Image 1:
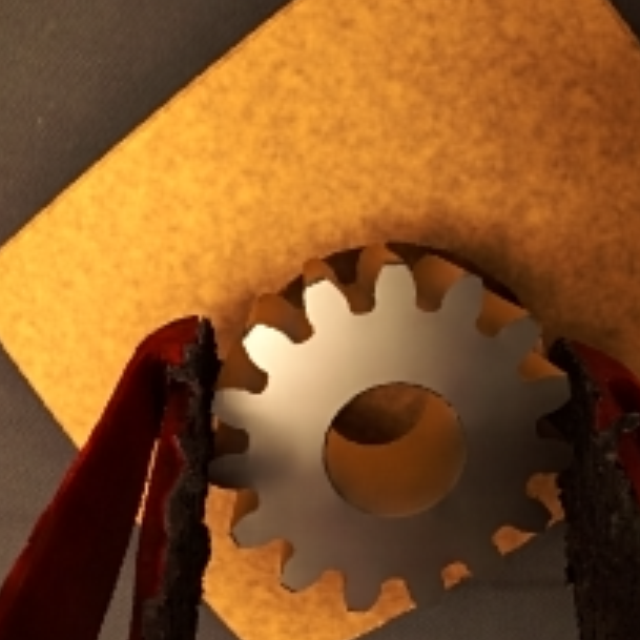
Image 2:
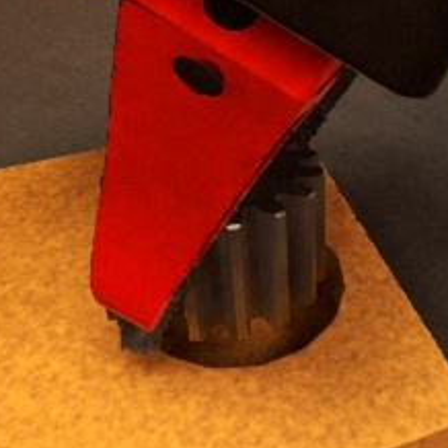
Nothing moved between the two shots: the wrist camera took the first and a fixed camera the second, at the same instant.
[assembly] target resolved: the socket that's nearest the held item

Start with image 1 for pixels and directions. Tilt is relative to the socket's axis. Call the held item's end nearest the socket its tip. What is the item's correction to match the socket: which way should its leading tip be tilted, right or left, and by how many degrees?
Right, 8.7 degrees
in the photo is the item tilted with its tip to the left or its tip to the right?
left
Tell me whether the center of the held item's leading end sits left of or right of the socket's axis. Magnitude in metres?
0.0029 m left
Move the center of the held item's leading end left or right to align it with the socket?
Right
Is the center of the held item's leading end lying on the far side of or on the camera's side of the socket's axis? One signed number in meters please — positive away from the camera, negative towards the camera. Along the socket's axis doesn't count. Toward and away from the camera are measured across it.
-0.0014
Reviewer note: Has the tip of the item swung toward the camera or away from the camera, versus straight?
The tip has swung 5.1° away from the camera.
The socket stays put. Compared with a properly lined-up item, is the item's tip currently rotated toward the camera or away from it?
The tip is rotated 5.1° away from the camera.
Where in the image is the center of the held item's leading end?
(374, 393)
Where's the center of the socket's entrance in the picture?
(394, 396)
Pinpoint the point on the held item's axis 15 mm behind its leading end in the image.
(385, 424)
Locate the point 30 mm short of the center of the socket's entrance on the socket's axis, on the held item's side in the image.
(381, 483)
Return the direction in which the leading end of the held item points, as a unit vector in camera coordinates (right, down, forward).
[-0.01, -0.02, 1.00]
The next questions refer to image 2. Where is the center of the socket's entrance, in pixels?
(238, 282)
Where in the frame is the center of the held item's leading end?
(224, 275)
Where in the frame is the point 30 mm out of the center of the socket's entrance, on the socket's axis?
(228, 173)
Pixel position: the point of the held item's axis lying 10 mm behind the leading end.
(221, 235)
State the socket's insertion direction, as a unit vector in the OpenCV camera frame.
[-0.06, 0.74, 0.67]
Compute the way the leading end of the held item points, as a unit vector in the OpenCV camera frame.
[-0.03, 0.85, 0.53]
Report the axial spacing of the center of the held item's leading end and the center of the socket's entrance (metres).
0.0043
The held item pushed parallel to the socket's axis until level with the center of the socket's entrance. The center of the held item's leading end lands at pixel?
(226, 289)
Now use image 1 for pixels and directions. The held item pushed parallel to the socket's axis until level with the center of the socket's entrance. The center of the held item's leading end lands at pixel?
(376, 384)
